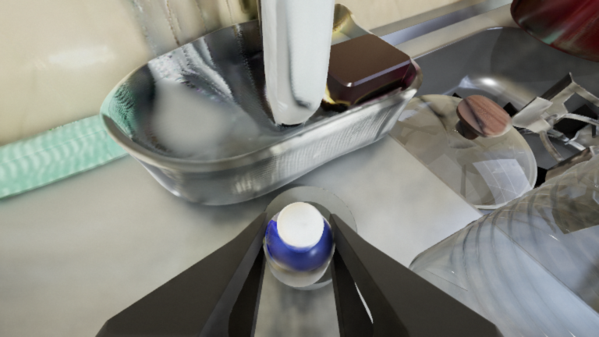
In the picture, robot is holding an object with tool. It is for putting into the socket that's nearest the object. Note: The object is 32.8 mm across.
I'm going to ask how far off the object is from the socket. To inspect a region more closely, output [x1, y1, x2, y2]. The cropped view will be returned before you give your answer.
[180, 107, 410, 337]
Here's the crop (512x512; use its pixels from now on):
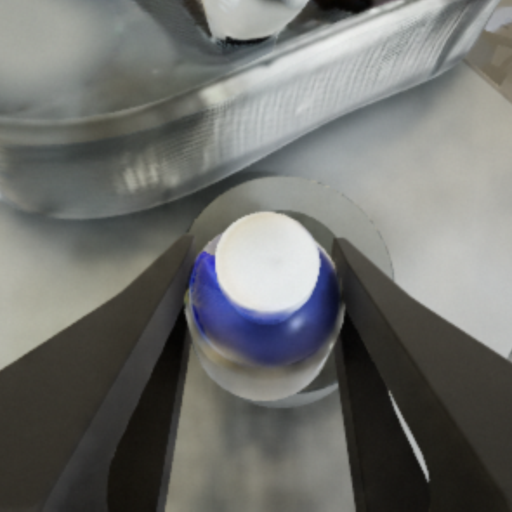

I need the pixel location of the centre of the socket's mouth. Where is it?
[285, 270]

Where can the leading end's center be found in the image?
[262, 321]

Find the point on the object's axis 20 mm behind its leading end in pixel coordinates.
[266, 287]

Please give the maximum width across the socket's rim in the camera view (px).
135

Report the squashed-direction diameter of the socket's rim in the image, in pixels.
128

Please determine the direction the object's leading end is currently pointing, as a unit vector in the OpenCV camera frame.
[-0.05, 0.62, 0.78]

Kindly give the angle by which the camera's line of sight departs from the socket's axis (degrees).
19

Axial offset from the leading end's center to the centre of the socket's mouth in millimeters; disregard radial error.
19.6 mm

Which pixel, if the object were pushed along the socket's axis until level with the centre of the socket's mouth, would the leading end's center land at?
[260, 340]

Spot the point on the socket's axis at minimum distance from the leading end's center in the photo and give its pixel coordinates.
[290, 244]

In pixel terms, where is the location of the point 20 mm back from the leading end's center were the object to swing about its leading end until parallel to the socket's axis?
[265, 295]

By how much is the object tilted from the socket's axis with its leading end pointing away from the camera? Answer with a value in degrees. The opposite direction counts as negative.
-5

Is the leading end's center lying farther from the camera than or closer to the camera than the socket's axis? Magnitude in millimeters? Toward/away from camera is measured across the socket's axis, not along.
19.5 mm closer

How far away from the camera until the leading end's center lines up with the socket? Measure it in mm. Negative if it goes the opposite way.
19.5
